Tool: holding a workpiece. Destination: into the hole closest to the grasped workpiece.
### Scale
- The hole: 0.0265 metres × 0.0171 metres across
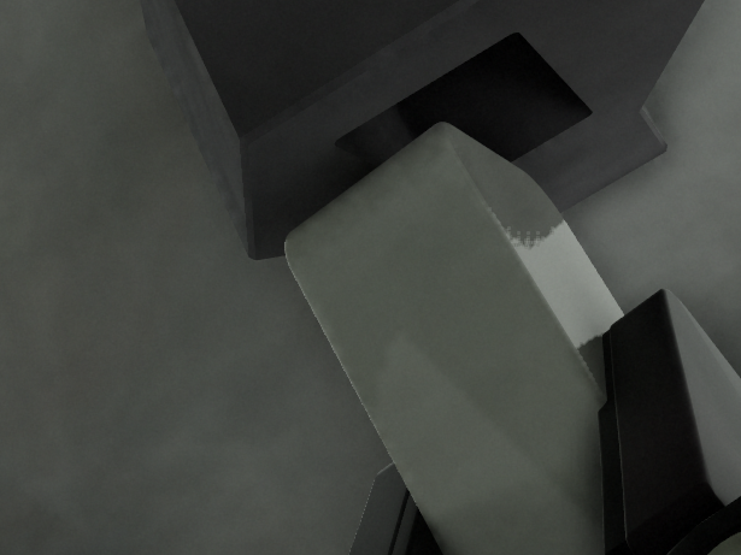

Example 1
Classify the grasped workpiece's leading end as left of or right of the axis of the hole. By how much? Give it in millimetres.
8 mm left

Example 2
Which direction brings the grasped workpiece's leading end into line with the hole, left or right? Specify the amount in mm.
8 mm right

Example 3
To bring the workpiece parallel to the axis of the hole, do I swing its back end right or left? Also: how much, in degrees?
3° left

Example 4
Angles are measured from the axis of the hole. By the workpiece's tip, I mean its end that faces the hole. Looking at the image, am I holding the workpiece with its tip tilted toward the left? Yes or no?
Yes

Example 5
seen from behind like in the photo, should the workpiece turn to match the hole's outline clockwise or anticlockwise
clockwise

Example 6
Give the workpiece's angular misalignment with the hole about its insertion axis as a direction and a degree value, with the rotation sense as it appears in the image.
anticlockwise 3 deg

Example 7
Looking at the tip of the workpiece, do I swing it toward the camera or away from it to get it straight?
Toward
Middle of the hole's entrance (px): (477, 126)
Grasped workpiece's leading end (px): (415, 198)
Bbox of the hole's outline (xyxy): [330, 28, 593, 201]
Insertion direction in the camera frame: [-0.46, -0.86, 0.23]
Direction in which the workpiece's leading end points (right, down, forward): [-0.50, -0.81, 0.32]
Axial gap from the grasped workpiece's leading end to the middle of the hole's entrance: 3 mm
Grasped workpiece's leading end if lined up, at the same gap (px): (494, 159)
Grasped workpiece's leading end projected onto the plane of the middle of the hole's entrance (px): (398, 165)
